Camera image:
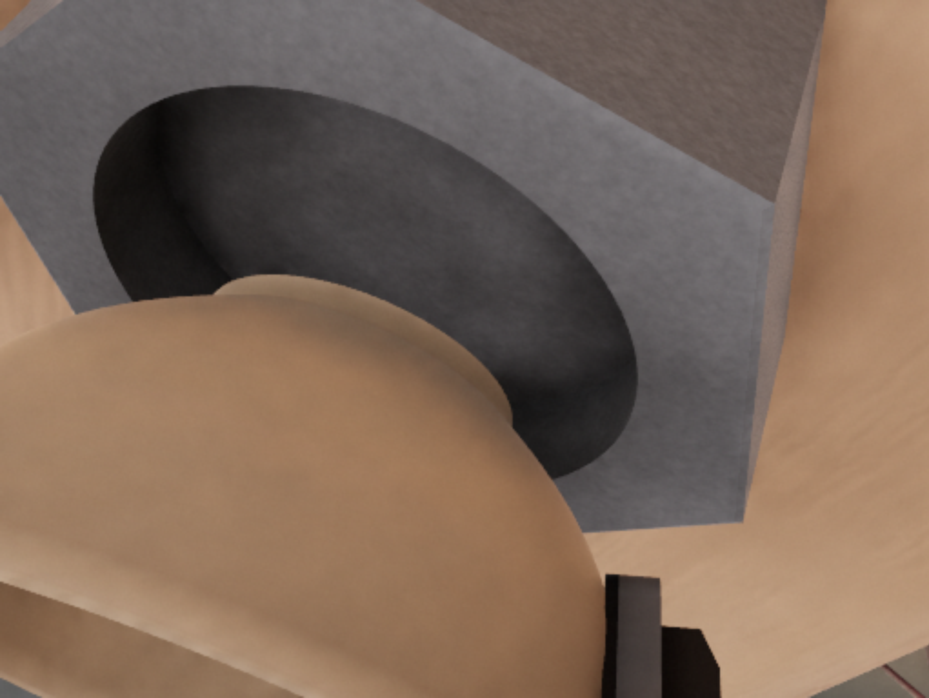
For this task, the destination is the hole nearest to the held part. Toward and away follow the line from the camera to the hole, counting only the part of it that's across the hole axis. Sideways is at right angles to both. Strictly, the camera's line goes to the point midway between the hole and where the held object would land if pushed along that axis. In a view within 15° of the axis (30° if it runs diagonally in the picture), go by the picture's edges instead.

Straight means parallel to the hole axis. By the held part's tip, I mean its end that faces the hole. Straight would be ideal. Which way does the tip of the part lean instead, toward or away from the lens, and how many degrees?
Toward the lens, 5°
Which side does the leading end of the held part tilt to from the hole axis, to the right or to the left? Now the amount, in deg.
Left, 3°
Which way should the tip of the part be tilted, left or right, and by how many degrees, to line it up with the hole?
Right, 3 degrees
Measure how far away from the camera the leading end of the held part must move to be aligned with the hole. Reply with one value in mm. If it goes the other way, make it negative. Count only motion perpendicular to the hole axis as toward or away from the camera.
-9
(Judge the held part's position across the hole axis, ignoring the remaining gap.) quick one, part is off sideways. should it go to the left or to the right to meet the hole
to the left
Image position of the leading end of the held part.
[357, 376]
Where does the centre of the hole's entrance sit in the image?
[355, 321]
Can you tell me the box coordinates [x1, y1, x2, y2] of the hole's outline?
[93, 86, 637, 487]
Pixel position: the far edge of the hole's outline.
[298, 437]
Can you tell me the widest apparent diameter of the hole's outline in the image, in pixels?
590 px
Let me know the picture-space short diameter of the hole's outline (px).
329 px
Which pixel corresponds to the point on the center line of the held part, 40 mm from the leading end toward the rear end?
[245, 628]
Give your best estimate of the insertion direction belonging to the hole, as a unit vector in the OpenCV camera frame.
[0.33, -0.75, 0.57]
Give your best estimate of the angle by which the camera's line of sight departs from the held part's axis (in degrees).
65°
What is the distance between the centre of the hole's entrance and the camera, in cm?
15.6 cm
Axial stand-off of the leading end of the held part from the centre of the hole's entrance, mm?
3 mm
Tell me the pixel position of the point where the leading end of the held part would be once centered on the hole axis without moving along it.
[348, 335]
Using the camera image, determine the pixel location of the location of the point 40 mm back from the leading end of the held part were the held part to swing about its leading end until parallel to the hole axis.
[235, 616]
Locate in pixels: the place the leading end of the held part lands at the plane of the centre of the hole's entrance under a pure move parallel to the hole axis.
[364, 362]
